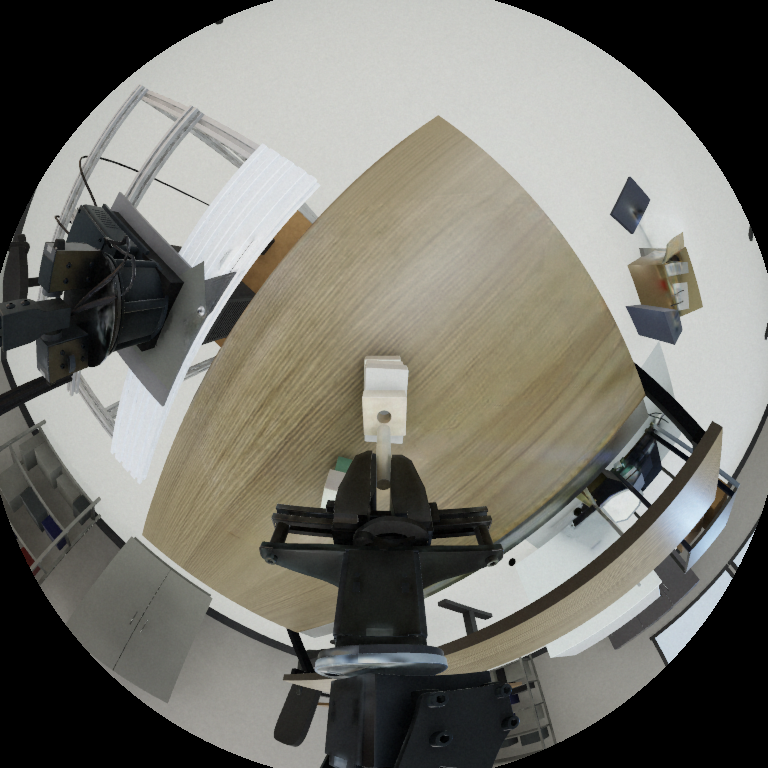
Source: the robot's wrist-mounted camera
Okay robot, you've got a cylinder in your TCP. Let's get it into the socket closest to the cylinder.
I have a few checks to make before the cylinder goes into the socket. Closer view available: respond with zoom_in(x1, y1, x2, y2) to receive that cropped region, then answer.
zoom_in(320, 380, 420, 480)
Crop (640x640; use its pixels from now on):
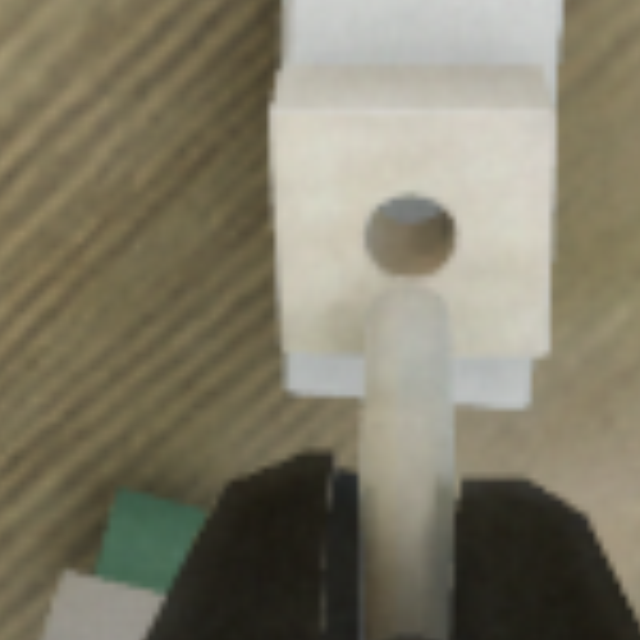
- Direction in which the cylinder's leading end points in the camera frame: [0.00, -0.46, 0.89]

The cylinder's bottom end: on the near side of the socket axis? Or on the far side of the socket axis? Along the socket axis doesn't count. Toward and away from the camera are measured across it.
Far side

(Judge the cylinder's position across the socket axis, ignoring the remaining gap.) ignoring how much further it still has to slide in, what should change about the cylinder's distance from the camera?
make it closer
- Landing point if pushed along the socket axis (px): (408,279)

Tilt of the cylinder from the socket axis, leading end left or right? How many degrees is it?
0 degrees
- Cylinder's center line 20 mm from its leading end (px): (407,443)

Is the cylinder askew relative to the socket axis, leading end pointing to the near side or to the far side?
Near side

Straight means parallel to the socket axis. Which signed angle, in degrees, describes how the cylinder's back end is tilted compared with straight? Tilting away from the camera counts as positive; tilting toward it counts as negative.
+10°
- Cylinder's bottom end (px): (408,317)
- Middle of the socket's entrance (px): (410,237)
